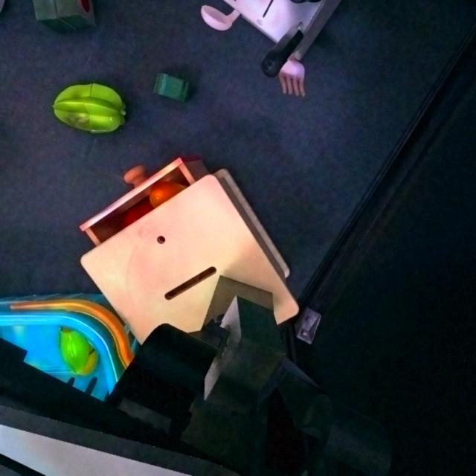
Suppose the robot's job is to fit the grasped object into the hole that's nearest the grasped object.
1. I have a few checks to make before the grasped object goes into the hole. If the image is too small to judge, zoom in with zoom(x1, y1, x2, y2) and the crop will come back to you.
zoom(120, 306, 290, 476)
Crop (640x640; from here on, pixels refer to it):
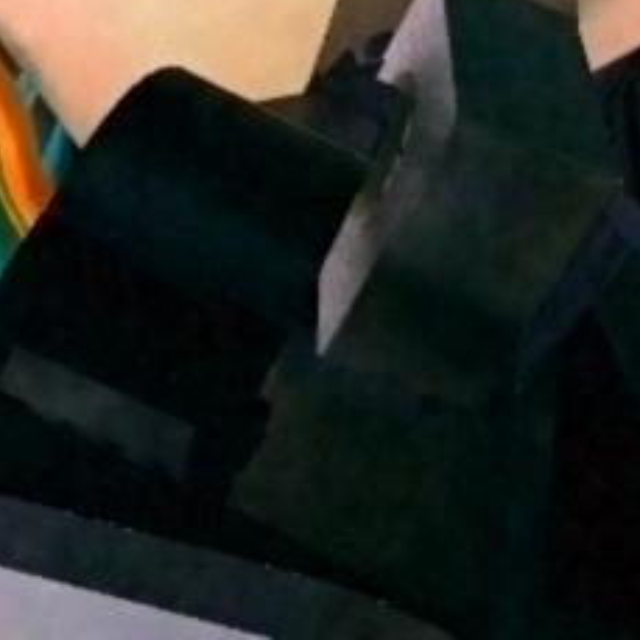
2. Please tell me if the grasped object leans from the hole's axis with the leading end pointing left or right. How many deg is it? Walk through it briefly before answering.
Leading end at [393, 281]
30 mm back along its center line: [496, 104]
If it were straight, that would be at [465, 87]
The difference has a component of 34.8 px right
At about 7.98 px/mm, that's 34.8 / 7.98 = 4.4 mm
Its rear end leans asin(4.4 / 30) = 8° that way, so its leading end points left
Answer: 8° left
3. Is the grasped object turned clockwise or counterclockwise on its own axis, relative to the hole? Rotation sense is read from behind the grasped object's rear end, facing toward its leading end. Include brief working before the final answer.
Across its leading end, its midline runs from [320, 255] to [464, 306]
Matched to the hole, that would run from [321, 246] to [464, 315]
So it's rolled about 9° counterclockwise
Answer: Counterclockwise
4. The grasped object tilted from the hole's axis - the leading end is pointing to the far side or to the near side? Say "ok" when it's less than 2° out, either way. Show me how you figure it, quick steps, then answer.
If it were straight, the grasped object would be seen about 55° from end-on
It's seen about 54° from end-on
Its rear end leans 55 - 54 = 1° to the near side, so its leading end points to the far side
Answer: ok
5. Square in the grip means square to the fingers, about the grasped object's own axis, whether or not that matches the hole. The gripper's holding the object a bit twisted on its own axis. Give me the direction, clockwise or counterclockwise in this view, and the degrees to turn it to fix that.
Clockwise, 10°
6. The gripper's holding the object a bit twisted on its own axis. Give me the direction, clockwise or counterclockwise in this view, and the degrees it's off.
Counterclockwise, 10°
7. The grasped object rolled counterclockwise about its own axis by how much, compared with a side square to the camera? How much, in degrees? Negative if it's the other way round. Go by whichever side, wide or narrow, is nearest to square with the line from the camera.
22
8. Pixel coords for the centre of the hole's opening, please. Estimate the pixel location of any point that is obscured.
[381, 303]
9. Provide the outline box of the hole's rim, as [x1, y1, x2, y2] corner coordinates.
[271, 194, 471, 437]
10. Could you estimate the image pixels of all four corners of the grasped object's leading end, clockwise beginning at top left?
[323, 165], [454, 214], [476, 418], [316, 364]
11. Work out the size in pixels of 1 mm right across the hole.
7.5
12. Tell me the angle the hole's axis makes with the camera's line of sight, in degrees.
54
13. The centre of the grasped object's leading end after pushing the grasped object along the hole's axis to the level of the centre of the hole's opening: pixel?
[380, 314]
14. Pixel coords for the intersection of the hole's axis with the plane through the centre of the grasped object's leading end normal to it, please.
[393, 270]
